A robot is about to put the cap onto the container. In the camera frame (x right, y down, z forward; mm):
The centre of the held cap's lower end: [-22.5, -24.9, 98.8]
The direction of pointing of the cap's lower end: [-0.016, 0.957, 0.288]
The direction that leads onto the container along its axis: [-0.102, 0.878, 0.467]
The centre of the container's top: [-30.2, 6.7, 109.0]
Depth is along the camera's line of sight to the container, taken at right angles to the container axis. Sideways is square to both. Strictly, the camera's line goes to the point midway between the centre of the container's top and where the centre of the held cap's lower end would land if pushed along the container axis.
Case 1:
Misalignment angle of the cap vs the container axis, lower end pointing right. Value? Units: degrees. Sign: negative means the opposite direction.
2
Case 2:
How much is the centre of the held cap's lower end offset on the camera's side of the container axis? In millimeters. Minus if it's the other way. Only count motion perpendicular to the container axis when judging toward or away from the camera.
-4.8
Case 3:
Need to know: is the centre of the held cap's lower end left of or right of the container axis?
Right
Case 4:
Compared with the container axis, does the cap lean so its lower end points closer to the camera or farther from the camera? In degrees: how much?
Closer, 12 degrees
